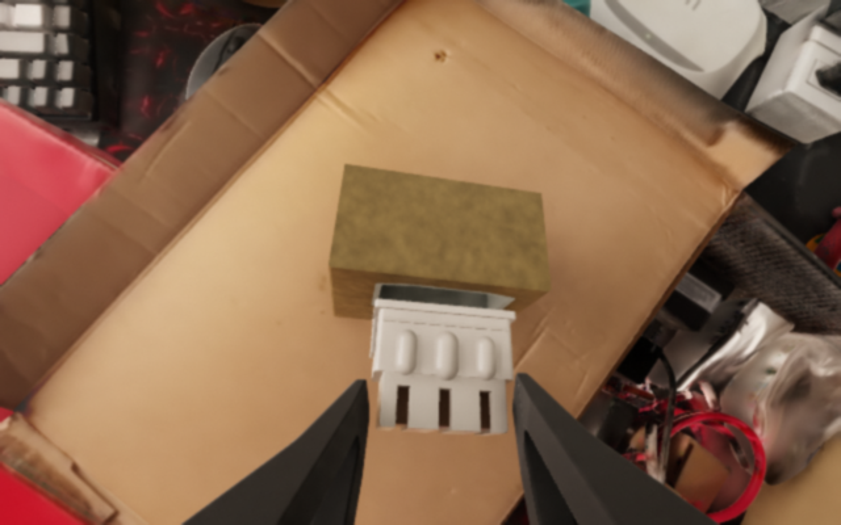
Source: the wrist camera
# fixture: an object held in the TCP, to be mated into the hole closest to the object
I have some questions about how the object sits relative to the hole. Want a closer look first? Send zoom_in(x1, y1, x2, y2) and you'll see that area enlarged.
zoom_in(290, 190, 600, 500)
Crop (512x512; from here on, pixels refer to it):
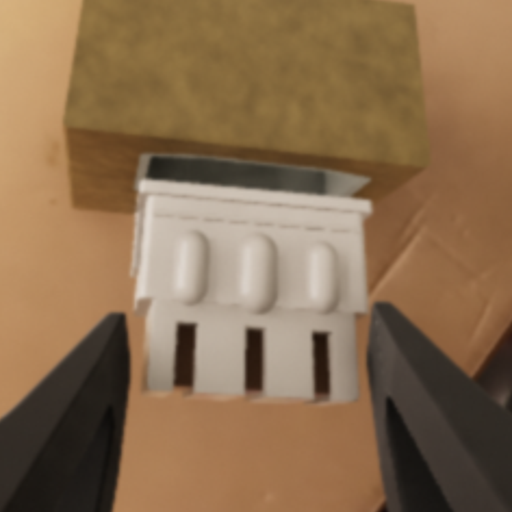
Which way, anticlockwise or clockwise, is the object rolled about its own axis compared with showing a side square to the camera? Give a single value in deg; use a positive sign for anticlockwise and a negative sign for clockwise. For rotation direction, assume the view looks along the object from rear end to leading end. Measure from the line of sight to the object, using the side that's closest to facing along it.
-11
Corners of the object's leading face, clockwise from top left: (140, 177), (372, 199), (335, 231), (135, 213)
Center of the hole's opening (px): (246, 184)
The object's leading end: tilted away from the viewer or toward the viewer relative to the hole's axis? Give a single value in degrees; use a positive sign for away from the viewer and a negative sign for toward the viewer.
2
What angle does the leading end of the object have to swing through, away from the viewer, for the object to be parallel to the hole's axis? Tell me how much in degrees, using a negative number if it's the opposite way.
-2
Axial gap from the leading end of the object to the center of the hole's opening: 9 mm
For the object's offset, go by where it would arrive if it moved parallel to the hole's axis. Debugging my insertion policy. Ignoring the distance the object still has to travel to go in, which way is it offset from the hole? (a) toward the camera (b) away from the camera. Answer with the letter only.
a
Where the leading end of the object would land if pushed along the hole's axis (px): (248, 165)
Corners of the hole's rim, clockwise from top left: (151, 152), (365, 175), (324, 210), (142, 192)
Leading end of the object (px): (247, 207)
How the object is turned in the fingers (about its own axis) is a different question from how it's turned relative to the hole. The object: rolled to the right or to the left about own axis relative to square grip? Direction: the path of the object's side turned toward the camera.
Right
